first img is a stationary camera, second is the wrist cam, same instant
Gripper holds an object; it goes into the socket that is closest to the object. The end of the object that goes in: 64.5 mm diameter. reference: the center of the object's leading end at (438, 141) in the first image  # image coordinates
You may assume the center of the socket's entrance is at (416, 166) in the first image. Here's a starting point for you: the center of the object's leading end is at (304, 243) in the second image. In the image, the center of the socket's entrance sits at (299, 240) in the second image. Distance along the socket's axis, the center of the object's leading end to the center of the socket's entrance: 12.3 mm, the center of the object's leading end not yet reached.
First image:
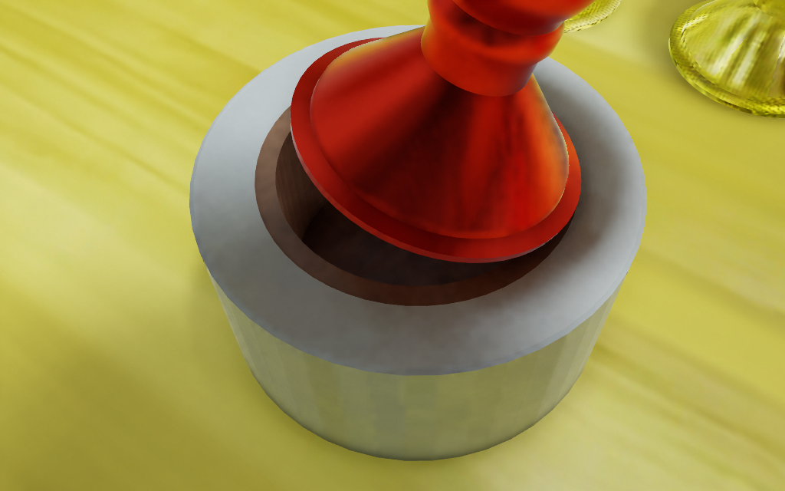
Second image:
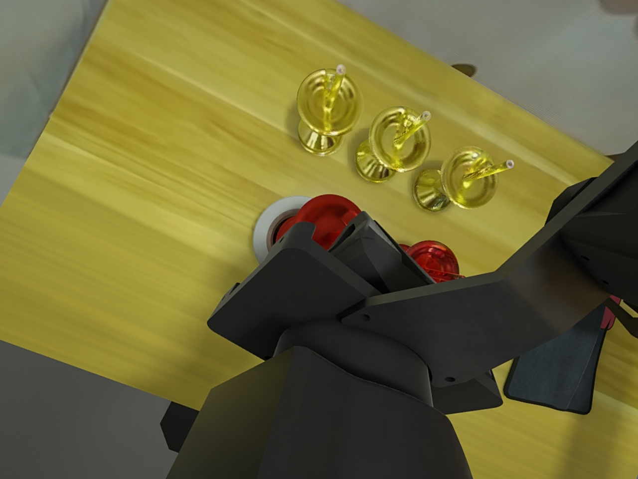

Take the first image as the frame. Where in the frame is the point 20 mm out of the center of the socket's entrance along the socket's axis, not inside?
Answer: (416, 103)
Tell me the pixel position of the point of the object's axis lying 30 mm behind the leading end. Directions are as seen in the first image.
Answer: (489, 26)
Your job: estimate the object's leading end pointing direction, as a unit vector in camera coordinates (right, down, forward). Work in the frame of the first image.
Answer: [-0.26, 0.59, 0.76]
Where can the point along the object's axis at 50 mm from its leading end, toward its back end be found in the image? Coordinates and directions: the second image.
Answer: (322, 239)
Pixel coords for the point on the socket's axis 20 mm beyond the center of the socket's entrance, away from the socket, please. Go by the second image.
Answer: (300, 240)
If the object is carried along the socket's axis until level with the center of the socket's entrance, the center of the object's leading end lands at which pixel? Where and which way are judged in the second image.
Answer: (303, 243)
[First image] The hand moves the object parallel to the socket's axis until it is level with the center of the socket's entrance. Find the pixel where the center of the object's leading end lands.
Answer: (436, 179)
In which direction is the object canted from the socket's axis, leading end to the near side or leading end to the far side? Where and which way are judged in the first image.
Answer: Near side
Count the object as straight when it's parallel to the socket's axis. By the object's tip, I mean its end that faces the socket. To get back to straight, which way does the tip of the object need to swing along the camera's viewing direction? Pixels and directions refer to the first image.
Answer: Away from the camera
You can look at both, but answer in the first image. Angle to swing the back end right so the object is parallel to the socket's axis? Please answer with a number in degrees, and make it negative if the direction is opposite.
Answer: -16
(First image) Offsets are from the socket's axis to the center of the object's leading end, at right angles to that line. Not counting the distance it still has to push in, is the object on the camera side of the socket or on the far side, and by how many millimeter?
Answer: On the camera side, 4 mm.
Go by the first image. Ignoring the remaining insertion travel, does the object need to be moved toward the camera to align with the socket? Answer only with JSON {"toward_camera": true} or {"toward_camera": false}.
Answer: {"toward_camera": false}
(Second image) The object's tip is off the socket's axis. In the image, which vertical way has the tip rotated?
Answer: Down
